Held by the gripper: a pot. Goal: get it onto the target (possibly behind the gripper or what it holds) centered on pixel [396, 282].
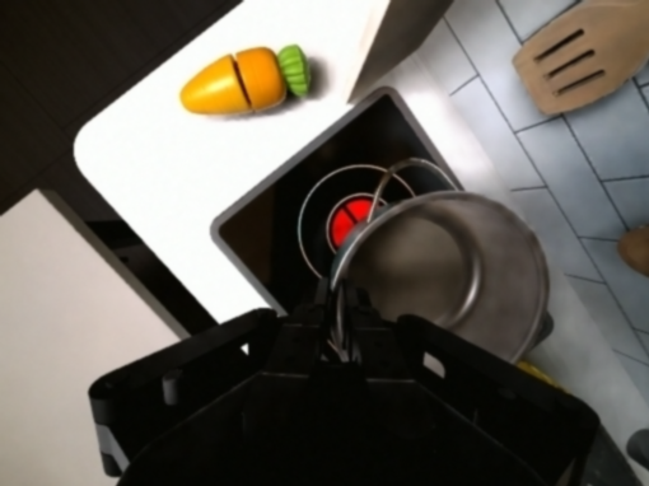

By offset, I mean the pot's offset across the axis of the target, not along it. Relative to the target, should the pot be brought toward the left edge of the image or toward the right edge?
It should be brought toward the right edge.

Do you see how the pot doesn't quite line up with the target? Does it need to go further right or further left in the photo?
It needs to go further right.

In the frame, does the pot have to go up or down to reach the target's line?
It has to go down in the frame.

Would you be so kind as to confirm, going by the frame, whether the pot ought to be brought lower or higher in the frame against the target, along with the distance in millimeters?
Lower, 15.3 mm

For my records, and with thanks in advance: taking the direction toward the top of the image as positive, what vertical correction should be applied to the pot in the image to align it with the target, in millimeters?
-15.3 mm

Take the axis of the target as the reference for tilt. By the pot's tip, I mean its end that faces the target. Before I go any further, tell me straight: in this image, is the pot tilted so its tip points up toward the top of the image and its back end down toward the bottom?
Yes

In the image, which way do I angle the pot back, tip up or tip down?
Tip down

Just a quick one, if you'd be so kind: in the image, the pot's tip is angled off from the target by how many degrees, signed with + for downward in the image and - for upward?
-5°
